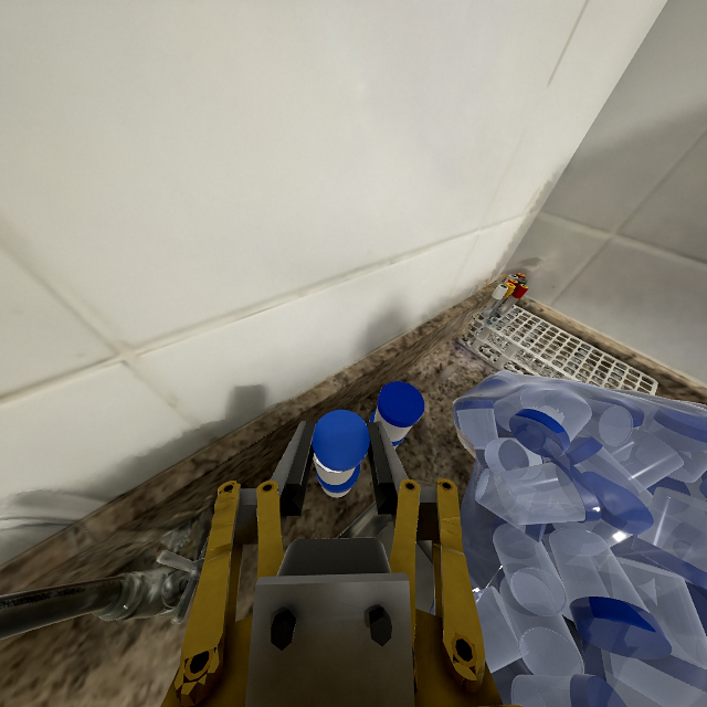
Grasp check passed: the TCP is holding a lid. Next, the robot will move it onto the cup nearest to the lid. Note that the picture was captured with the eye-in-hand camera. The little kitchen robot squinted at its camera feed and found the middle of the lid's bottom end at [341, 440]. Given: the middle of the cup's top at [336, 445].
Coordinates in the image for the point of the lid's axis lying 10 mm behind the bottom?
[341, 436]
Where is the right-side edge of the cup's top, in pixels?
[360, 446]
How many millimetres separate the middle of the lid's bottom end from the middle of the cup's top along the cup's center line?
Unclear from this far: roughly 2 to 24 mm. A closer look would help.
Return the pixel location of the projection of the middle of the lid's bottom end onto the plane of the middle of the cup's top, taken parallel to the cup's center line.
[340, 444]
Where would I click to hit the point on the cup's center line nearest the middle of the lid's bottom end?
[336, 441]
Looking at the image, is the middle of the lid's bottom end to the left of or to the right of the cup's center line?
Right
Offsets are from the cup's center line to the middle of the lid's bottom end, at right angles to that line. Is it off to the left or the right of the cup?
right
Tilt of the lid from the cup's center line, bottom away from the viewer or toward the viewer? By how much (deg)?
Away, 3°
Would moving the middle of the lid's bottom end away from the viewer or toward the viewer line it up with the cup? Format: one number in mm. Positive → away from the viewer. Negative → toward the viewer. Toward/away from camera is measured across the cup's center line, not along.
-0.6
